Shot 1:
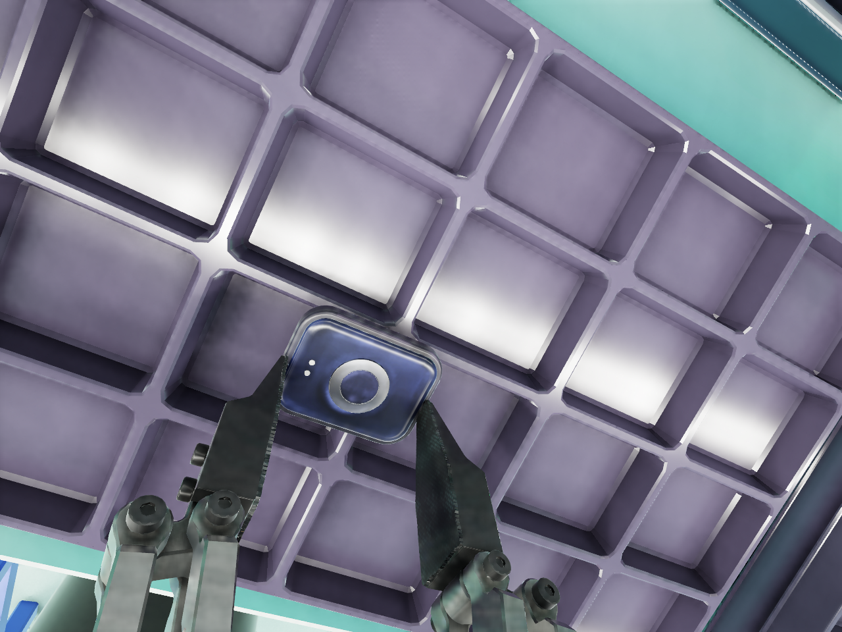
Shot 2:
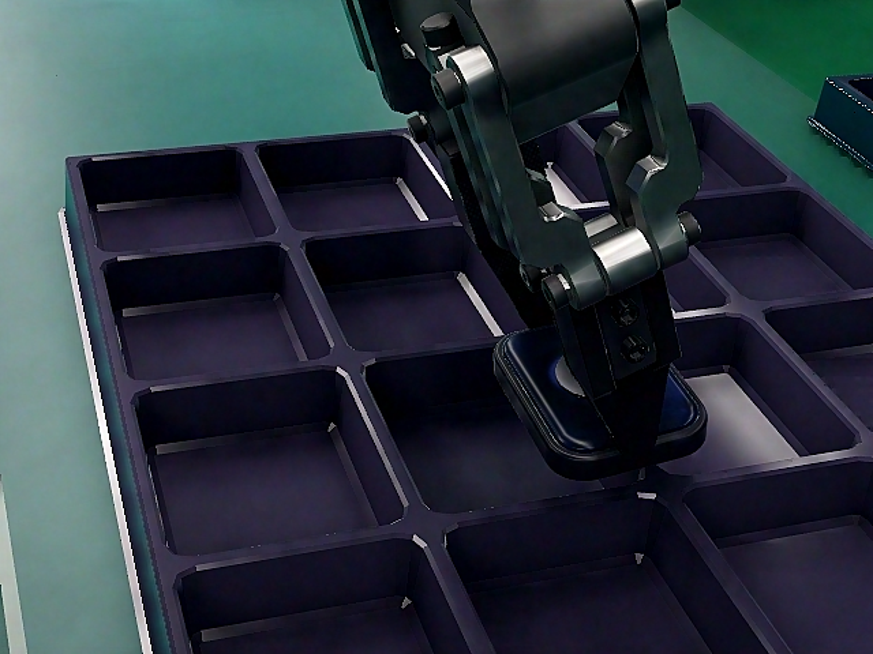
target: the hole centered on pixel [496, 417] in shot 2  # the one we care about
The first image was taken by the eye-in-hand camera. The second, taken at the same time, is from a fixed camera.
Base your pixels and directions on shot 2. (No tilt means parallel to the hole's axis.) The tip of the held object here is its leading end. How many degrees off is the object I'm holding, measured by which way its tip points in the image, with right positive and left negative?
4.5°
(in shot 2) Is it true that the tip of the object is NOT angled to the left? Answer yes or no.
yes
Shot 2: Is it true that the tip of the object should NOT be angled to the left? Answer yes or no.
no
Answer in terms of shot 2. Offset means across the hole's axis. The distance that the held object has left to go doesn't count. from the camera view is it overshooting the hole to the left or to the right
to the right
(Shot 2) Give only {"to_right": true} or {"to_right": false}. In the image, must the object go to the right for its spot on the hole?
{"to_right": false}
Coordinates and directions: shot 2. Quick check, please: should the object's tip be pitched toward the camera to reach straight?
Yes
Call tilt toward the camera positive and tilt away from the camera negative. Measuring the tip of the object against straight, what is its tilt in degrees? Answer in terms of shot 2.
-5.4°
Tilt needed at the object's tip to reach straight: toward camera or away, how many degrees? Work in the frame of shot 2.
Toward, 5.4°
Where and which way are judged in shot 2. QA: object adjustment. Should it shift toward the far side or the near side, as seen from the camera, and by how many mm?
Far side, 14.8 mm
